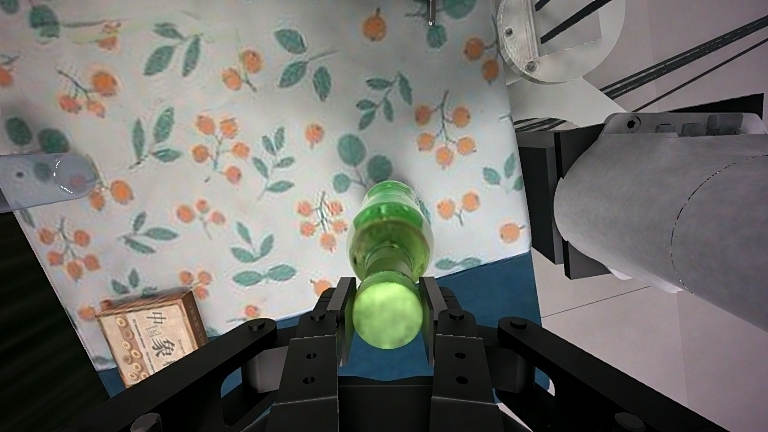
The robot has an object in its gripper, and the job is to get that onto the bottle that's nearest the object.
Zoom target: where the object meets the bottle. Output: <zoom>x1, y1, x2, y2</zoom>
<zoom>340, 210, 480, 350</zoom>
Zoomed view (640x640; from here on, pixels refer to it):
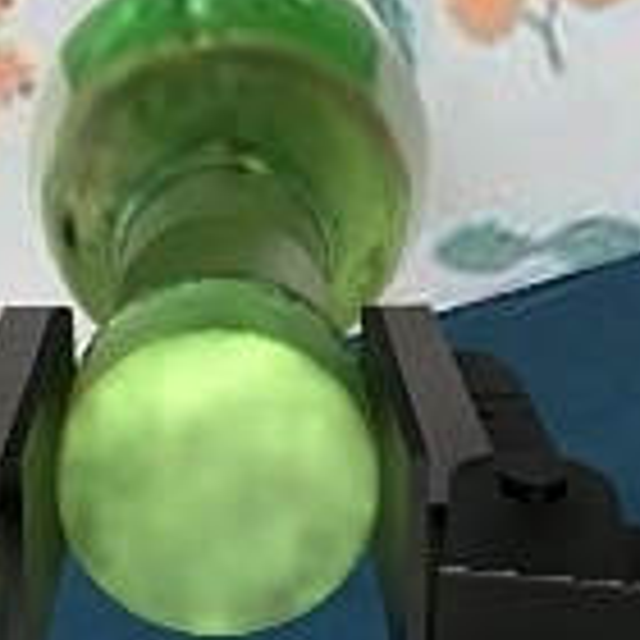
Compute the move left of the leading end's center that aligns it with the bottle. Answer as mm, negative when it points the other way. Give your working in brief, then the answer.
Leading end at (219, 414), bottle at (221, 317)
Gap along the axis ≈ 23.4 mm
Pushed straight on, it lands at (222, 319)
Its miss has a component of 0.7 px right
Scale that way ≈ 8.6 px/mm
Offset = 0.7 / 8.6 = 0.1 mm
=> +0.1
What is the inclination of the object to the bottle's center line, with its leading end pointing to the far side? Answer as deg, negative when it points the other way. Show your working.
Leading end at (219, 414)
10 mm back along its center line: (218, 455)
If it were straight, that would be at (217, 465)
The difference has a component of 9.1 px to the near side
At about 9.6 px/mm, that's 9.1 / 9.6 = 0.9 mm
Its back end leans asin(0.9 / 10) = 5° that way, so its leading end points to the far side
=> +5
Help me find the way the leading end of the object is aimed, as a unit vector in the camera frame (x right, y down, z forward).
[0.02, -0.13, 0.99]
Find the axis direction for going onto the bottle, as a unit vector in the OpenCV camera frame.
[0.03, -0.23, 0.97]
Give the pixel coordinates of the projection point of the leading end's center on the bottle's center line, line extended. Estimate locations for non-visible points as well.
(218, 413)
